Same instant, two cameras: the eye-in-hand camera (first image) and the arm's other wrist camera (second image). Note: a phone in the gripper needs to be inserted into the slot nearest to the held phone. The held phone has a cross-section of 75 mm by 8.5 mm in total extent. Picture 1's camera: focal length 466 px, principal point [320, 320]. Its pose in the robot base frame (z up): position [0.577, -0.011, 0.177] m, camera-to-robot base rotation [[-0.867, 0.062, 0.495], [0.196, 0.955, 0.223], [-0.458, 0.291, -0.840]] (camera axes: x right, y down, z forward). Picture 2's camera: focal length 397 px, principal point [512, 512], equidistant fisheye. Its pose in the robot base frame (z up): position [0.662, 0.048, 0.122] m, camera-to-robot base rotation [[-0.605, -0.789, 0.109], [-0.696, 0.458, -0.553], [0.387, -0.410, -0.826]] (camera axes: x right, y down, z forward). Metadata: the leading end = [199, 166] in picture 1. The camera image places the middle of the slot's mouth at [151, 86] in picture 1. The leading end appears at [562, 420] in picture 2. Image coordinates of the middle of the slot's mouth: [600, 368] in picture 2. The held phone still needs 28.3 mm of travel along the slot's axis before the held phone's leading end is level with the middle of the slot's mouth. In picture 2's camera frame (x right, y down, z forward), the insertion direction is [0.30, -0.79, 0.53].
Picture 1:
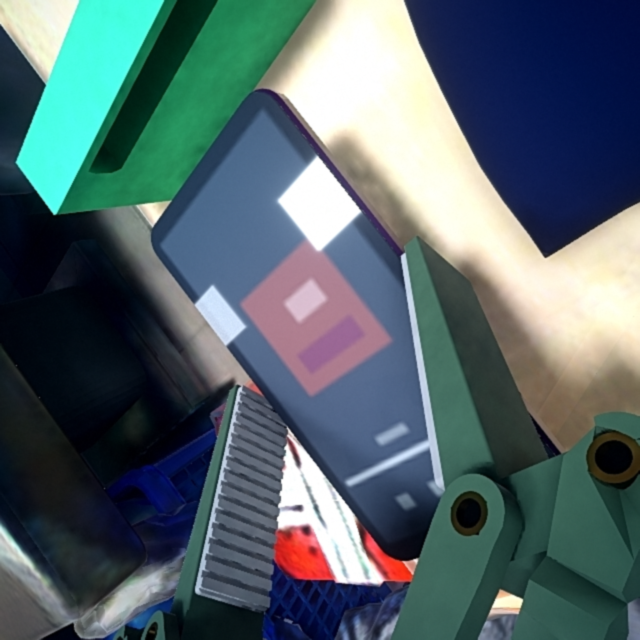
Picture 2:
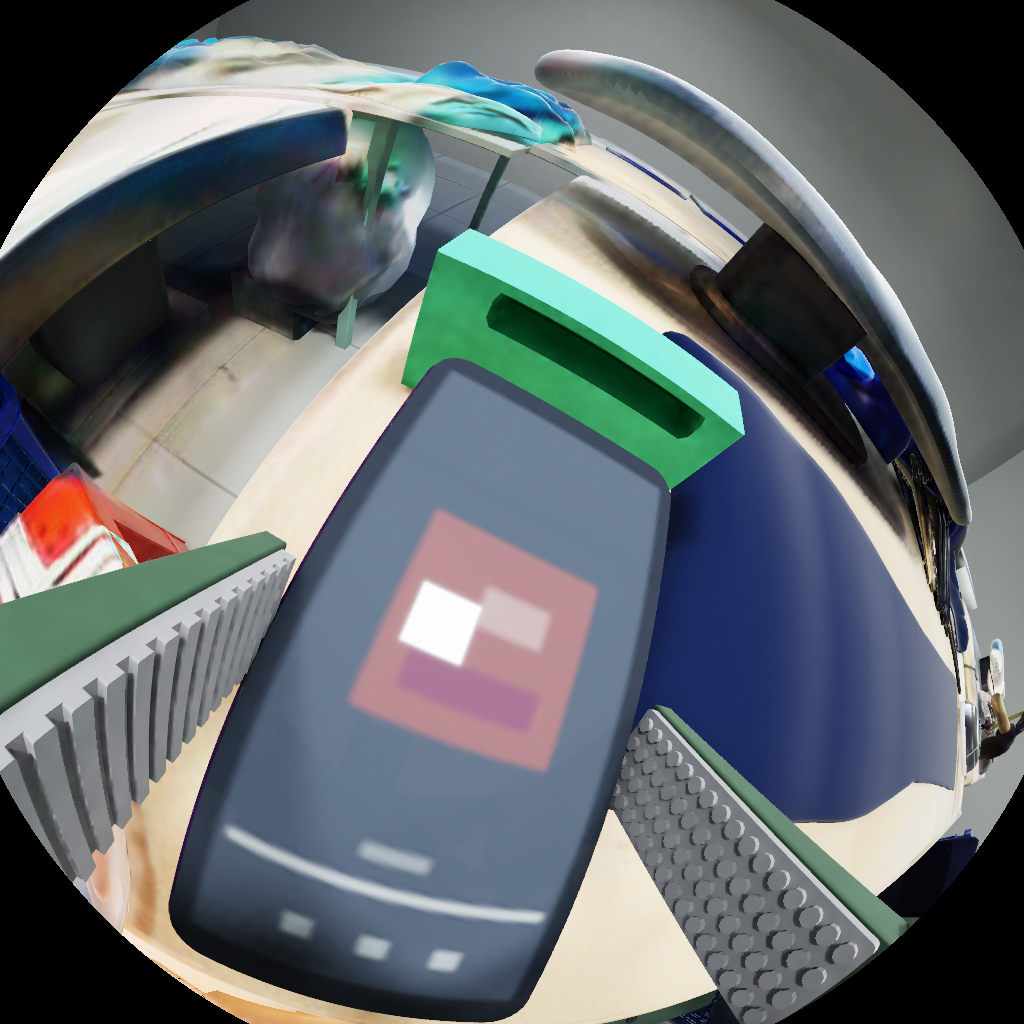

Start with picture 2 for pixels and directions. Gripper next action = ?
Move the phone 6.3 mm to the right. Then push it straight in.
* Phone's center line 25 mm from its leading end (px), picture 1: [245, 225]
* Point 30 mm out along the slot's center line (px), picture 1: [205, 158]
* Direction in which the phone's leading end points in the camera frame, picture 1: [-0.61, -0.79, 0.04]
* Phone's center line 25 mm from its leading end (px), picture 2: [538, 490]
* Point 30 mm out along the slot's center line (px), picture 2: [584, 428]
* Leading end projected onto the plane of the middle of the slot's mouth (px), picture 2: [581, 365]
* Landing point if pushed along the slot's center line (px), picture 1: [150, 100]
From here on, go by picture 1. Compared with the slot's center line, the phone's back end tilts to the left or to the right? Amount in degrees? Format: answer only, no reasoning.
0.6° right
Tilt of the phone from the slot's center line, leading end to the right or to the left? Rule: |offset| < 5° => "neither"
neither
